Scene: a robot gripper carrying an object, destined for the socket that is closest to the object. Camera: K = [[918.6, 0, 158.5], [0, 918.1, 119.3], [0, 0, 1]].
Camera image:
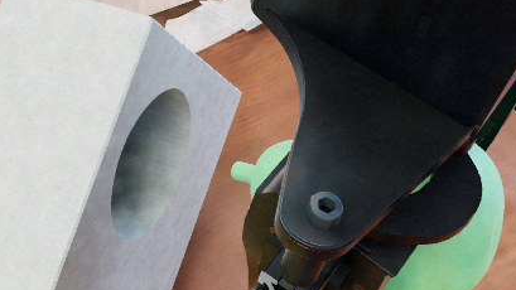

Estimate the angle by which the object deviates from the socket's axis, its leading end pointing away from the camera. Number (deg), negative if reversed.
5
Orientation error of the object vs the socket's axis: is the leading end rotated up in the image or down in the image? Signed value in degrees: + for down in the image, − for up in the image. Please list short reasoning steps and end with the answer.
Leading end at (233, 169)
50 mm back along its center line: (444, 224)
If it were straight, that would be at (443, 240)
The difference has a component of 15.0 px up in the image
At about 4.68 px/mm, that's 15.0 / 4.68 = 3.2 mm
Its back end leans asin(3.2 / 50) = 4° that way, so its leading end points down in the image
Answer: 4
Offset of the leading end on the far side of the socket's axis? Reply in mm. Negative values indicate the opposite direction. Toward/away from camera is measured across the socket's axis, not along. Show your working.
Leading end at (233, 169), socket at (153, 165)
Gap along the axis ≈ 22.8 mm
Pushed straight in, it lands at (150, 141)
Its miss has a component of 10.7 px towards the camera
Scale that way ≈ 1.6 px/mm
Offset = 10.7 / 1.6 = 6.7 mm
Answer: -6.7
